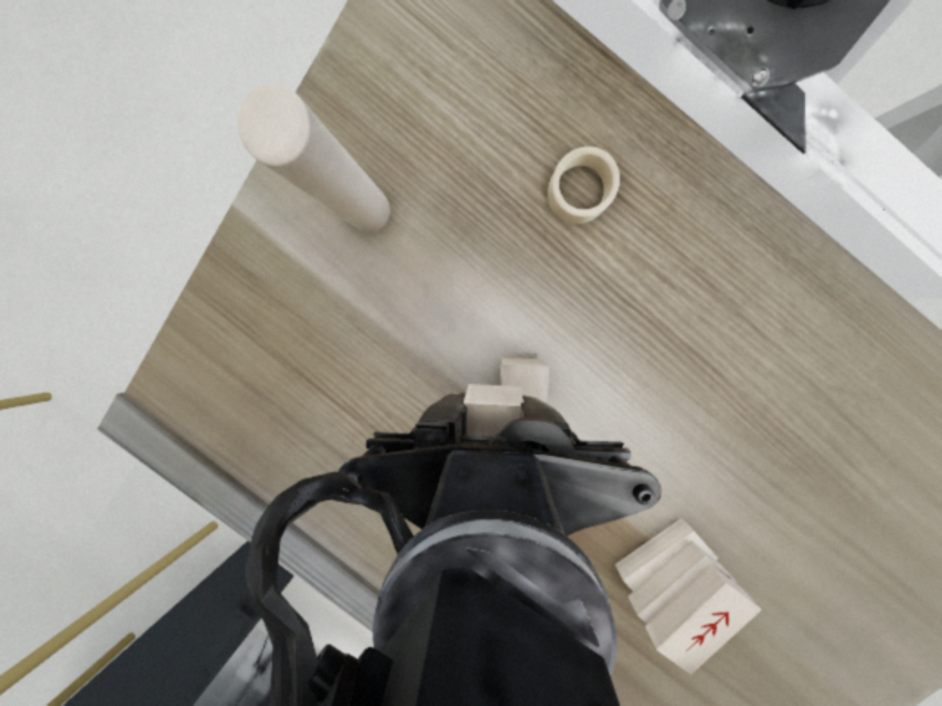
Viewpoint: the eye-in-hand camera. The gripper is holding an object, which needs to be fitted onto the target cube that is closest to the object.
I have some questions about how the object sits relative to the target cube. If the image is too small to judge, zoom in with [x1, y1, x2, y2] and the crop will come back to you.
[370, 290, 560, 480]
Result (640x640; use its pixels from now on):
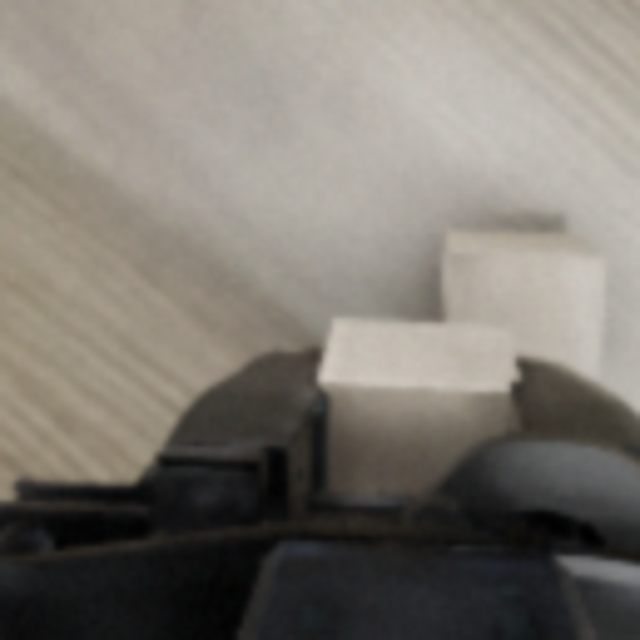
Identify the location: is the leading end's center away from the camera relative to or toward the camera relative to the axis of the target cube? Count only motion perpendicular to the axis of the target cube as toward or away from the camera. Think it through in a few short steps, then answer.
Leading end at (416, 402), target cube at (524, 330)
Gap along the axis ≈ 18.2 mm
Pushed straight on, it lands at (415, 371)
Its miss has a component of 16.8 px away from the camera
Scale that way ≈ 5.27 px/mm
Offset = 16.8 / 5.27 = 3.2 mm
So: away
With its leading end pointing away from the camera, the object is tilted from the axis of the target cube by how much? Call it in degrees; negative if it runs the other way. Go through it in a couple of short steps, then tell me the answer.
Leading end at (416, 402)
20 mm back along its center line: (416, 455)
If it were straight, that would be at (417, 444)
The difference has a component of 10.3 px away from the camera
At about 6.55 px/mm, that's 10.3 / 6.55 = 1.6 mm
Its tail end leans asin(1.6 / 20) = 5° that way, so its leading end points toward the camera
So: -5
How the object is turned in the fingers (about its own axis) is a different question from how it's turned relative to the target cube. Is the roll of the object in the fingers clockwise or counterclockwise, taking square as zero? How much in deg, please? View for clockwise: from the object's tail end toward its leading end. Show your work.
Across its leading end, its midline runs from (332, 398) to (501, 406)
Square in the fingers, that would run from (332, 399) to (502, 405)
So it's rolled about 1° clockwise
So: clockwise, 1 deg
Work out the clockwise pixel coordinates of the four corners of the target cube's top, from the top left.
(449, 251), (607, 255), (599, 408), (444, 402)
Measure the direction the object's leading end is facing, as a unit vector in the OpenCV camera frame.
[0.08, -0.20, 0.98]
